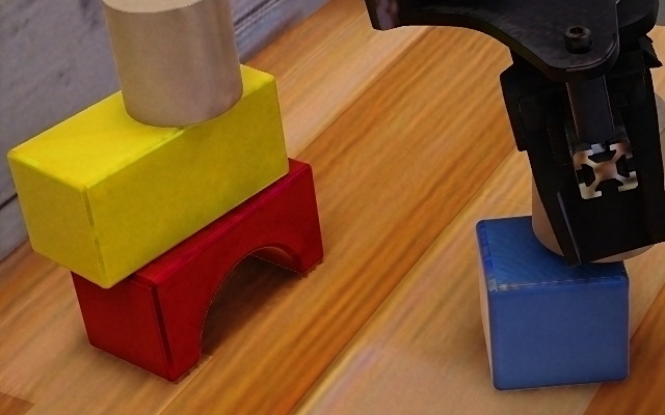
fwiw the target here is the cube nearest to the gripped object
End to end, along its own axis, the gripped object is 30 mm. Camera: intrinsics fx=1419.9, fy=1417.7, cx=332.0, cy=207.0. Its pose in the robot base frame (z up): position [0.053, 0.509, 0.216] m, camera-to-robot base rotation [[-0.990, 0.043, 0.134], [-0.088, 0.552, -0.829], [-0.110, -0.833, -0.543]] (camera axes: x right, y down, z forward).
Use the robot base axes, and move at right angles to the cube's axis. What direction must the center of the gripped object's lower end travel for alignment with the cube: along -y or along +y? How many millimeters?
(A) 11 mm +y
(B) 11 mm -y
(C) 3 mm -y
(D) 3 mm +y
D
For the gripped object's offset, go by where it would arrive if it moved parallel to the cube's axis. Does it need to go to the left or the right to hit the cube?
left
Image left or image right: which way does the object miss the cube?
Image right
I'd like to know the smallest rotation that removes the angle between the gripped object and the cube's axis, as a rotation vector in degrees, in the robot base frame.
[1, 2, 0]
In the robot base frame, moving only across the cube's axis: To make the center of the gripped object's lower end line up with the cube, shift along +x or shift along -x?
+x
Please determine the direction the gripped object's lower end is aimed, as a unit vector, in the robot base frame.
[0.03, -0.02, -1.00]
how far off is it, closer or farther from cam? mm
farther, 4 mm
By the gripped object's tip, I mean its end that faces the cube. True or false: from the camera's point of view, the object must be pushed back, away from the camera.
False
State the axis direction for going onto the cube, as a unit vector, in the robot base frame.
[0.00, 0.00, -1.00]
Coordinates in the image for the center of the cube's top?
(549, 246)
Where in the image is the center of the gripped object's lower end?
(597, 225)
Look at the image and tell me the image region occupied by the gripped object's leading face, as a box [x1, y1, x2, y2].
[531, 189, 663, 264]
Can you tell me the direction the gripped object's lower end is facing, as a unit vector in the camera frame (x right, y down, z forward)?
[0.09, 0.82, 0.56]
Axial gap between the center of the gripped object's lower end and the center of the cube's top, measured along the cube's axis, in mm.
3 mm
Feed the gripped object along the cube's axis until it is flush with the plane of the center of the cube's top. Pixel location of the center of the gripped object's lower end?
(597, 235)
